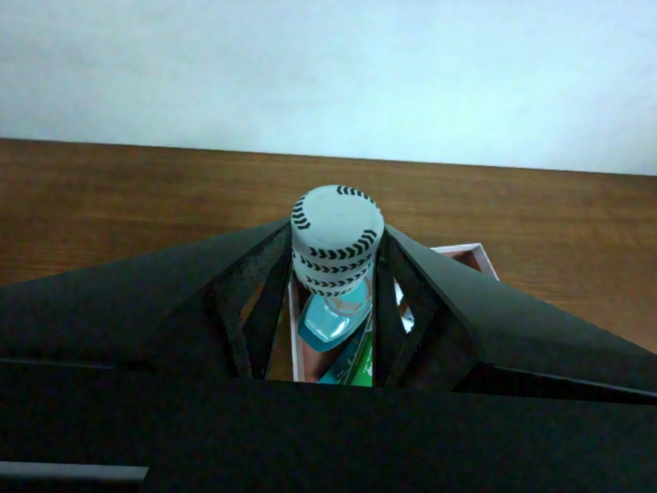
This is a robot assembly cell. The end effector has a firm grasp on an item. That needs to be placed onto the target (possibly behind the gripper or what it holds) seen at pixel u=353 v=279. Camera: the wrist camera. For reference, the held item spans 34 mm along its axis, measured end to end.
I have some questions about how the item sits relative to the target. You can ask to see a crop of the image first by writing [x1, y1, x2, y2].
[230, 190, 380, 340]
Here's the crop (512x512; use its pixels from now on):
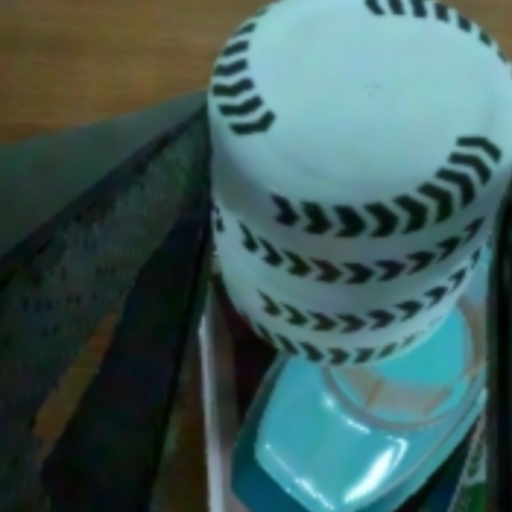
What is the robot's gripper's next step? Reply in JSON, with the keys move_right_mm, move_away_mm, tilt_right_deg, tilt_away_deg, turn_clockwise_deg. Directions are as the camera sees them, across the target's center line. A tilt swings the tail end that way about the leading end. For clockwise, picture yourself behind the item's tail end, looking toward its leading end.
{"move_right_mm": 12.9, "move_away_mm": 0.2, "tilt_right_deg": 1, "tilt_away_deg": -9, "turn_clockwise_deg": 0}
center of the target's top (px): (421, 304)
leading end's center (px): (342, 253)
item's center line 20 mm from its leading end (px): (356, 167)
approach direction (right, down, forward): [-0.04, 0.41, 0.91]
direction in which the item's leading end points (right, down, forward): [-0.07, 0.54, 0.84]
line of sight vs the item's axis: 28.8°
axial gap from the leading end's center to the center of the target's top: 11 mm
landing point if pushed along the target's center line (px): (338, 277)
